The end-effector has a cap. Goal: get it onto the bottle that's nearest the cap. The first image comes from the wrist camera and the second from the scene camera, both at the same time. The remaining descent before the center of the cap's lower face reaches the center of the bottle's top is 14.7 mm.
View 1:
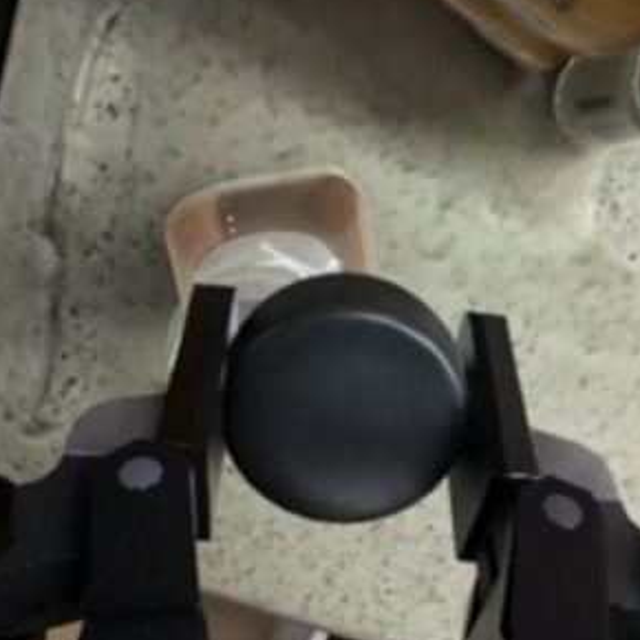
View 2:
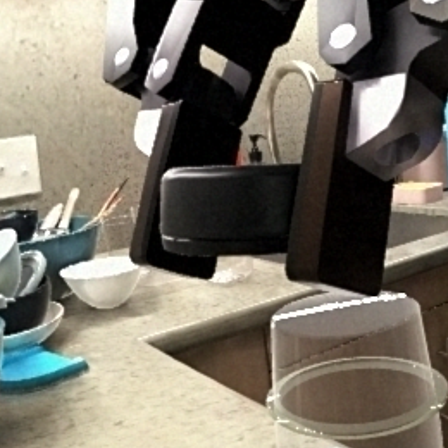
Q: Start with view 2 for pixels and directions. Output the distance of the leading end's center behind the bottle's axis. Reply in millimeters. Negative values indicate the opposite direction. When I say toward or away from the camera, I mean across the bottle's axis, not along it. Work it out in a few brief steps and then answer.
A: View 2: leading end at (257, 243), bottle at (345, 310)
View 1: leading end at (342, 383), bottle at (250, 379)
Let g be the gap along the axis, d the offset away from view 2's camera, and s the offset to the right in view 2
s ≈ -16.6 mm
In view 2 it looks 15.5 mm out along the axis: 0.95 g + 0.3 d + 0.02 s = 15.5
In view 1 it looks 15.2 mm across the axis (right is positive): 0.78 d - 0.63 s = 15.2
Solving: g = 14.7 mm, d = 6.1 mm
Answer: 6.1
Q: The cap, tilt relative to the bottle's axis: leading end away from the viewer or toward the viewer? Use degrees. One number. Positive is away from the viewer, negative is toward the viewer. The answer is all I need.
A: -5
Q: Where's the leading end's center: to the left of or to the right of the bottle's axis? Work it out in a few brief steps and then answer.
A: Leading end at (257, 243), bottle at (345, 310)
Gap along the axis ≈ 14.7 mm
Pushed straight on, it lands at (265, 310)
Its miss has a component of 79.2 px to the left
Scale that way ≈ 4.77 px/mm
Offset = 79.2 / 4.77 = 16.6 mm
Answer: left
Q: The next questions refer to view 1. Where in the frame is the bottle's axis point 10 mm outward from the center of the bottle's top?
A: (245, 396)
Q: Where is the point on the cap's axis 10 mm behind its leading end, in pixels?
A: (344, 408)
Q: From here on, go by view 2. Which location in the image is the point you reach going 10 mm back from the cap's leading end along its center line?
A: (254, 195)
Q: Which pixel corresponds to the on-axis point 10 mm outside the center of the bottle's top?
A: (340, 263)
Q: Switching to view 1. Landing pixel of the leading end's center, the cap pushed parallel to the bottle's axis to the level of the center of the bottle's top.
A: (340, 359)
